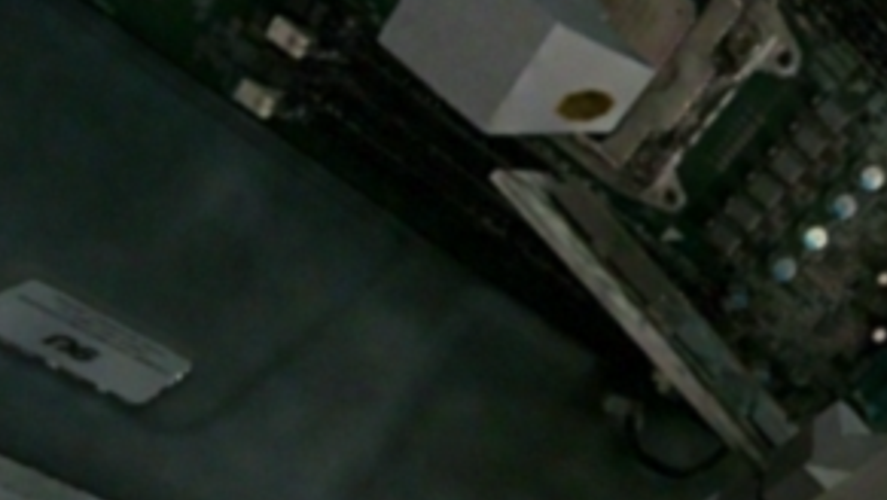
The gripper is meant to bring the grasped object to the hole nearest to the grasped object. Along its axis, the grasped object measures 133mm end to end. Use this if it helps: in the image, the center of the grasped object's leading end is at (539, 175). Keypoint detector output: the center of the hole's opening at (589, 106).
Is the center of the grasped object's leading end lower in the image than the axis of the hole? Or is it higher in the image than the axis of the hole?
lower
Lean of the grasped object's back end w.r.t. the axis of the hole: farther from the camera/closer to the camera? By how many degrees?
5 degrees closer
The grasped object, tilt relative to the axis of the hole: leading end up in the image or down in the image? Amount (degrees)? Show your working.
Leading end at (539, 175)
50 mm back along its center line: (738, 402)
If it were straight, that would be at (764, 370)
The difference has a component of 38.6 px down in the image
At about 5.67 px/mm, that's 38.6 / 5.67 = 6.8 mm
Its back end leans asin(6.8 / 50) = 8° that way, so its leading end points up in the image
=> 8 degrees up
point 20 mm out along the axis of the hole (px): (665, 175)
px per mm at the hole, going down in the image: 5.1
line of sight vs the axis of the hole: 78 degrees
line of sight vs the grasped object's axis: 74 degrees
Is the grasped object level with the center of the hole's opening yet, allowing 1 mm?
no
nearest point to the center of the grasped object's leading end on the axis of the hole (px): (615, 130)
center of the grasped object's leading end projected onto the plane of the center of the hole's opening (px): (505, 146)
